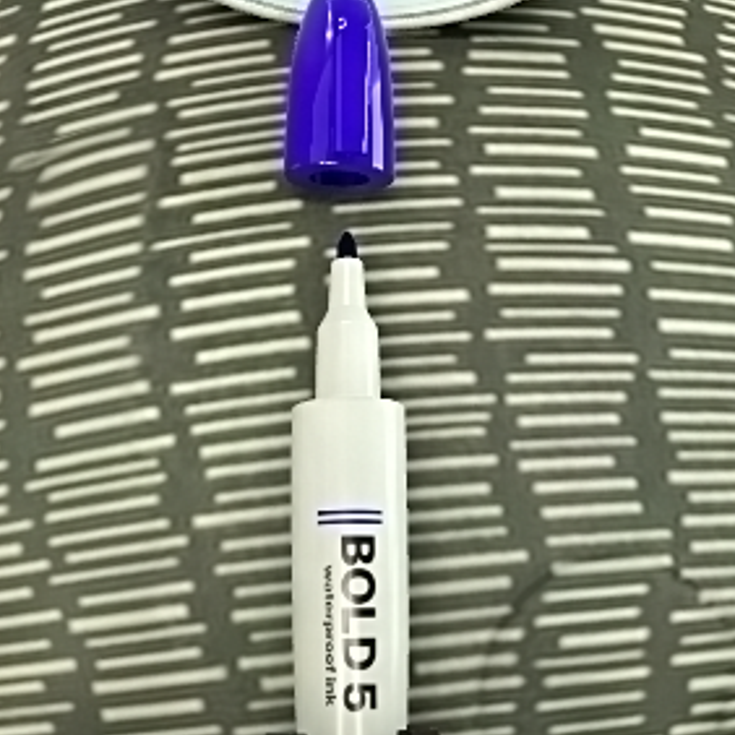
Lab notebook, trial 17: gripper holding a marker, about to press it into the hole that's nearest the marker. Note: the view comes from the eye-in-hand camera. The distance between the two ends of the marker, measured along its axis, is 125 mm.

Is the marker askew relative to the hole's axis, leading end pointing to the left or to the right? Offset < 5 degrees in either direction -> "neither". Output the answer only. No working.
neither
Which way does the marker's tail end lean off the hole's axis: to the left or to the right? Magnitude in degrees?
Right, 1 degree
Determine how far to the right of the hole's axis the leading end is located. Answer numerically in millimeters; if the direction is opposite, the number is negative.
+2
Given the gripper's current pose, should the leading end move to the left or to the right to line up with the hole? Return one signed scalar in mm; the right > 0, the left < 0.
-2
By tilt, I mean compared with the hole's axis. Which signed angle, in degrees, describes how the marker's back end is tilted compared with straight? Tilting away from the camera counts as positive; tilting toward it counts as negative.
-13°
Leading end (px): [346, 230]
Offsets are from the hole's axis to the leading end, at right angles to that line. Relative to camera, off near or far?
Near
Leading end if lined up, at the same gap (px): [339, 235]
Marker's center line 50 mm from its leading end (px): [349, 469]
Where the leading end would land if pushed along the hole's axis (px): [347, 172]
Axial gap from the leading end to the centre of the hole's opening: 13 mm
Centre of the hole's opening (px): [339, 177]
